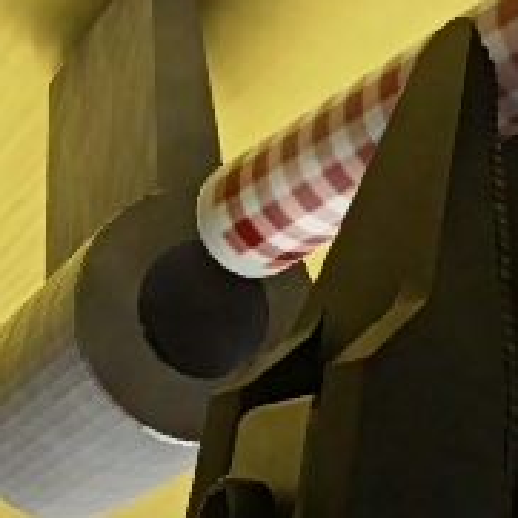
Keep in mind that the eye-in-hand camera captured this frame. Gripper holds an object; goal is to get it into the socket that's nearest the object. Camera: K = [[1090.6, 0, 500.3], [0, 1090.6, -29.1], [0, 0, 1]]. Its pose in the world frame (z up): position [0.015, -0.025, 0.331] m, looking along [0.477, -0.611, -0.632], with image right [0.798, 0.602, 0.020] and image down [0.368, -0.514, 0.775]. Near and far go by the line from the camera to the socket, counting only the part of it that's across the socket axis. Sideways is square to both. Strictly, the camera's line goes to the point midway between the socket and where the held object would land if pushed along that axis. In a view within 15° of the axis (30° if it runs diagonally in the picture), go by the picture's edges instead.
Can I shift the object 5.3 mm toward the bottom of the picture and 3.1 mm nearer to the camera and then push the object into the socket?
No. Tilt the object's tail end 4° toward the top of the picture, pivoting on its leading end. Then make that move, and slide it straight in.
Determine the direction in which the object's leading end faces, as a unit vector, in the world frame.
[-0.08, -1.00, -0.03]
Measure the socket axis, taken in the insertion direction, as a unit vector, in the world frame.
[0.00, -1.00, 0.00]
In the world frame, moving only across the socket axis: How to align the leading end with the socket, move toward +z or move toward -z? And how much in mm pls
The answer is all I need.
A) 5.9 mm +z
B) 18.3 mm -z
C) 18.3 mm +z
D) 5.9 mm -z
A
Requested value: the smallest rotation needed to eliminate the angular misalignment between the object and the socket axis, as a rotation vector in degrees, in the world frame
[-2, 0, 4]
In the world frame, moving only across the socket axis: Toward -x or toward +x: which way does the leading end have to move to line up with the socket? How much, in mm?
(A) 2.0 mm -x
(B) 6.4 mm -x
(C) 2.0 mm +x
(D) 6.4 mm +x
C
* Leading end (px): (243, 223)
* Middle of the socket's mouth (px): (206, 307)
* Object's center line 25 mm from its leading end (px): (365, 147)
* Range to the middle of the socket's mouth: 14.6 cm
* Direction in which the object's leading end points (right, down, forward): [-0.66, 0.46, 0.59]
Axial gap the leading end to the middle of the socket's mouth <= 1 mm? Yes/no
No
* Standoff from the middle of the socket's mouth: 12.2 mm
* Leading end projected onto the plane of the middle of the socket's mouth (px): (198, 259)
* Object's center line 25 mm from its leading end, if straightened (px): (351, 135)
